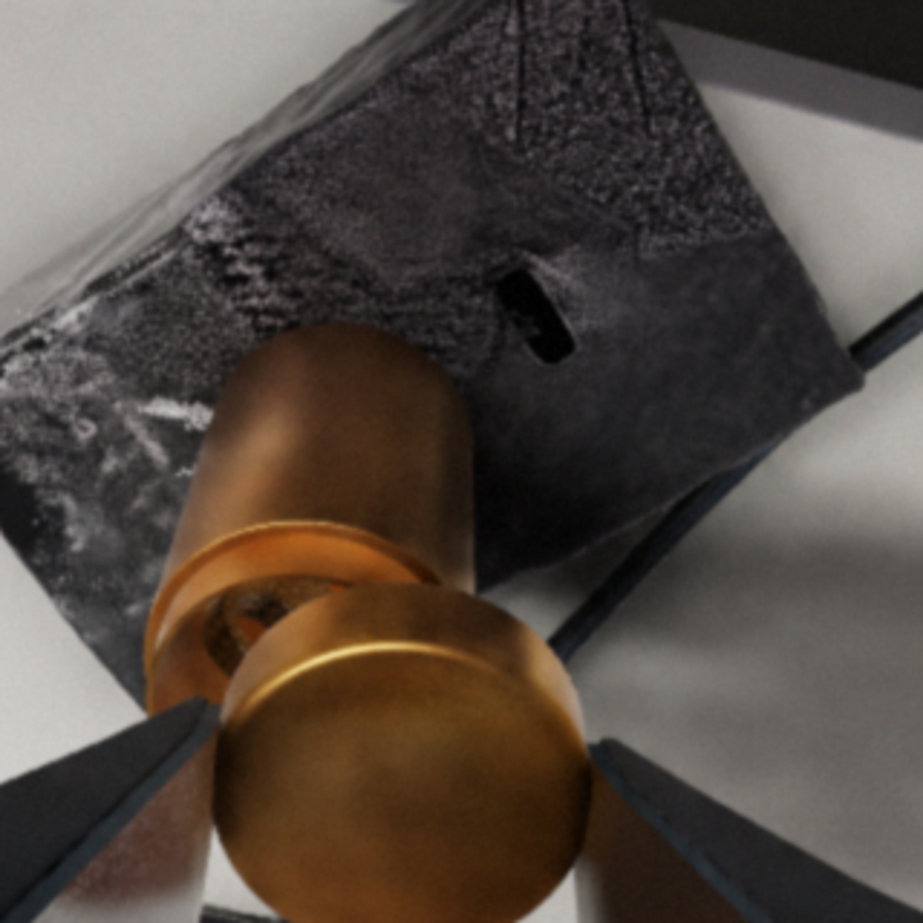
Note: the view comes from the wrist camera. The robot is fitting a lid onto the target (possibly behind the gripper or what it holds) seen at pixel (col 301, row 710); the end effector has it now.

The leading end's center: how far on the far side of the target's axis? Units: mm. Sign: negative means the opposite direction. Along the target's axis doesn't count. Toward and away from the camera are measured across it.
-3

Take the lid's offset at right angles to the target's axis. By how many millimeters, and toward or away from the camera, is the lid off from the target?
3 mm toward the camera.

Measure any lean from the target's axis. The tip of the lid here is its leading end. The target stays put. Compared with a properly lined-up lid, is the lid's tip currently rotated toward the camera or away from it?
The tip is rotated 3° away from the camera.

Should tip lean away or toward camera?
toward

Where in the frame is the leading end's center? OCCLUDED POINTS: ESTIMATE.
(401, 741)

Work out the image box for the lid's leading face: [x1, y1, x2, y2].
[221, 581, 583, 888]

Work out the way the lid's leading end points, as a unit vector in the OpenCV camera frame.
[0.06, -0.43, 0.90]

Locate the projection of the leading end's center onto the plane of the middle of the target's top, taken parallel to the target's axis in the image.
(403, 698)

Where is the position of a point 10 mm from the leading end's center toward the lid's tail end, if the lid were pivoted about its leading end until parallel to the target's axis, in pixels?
(397, 809)
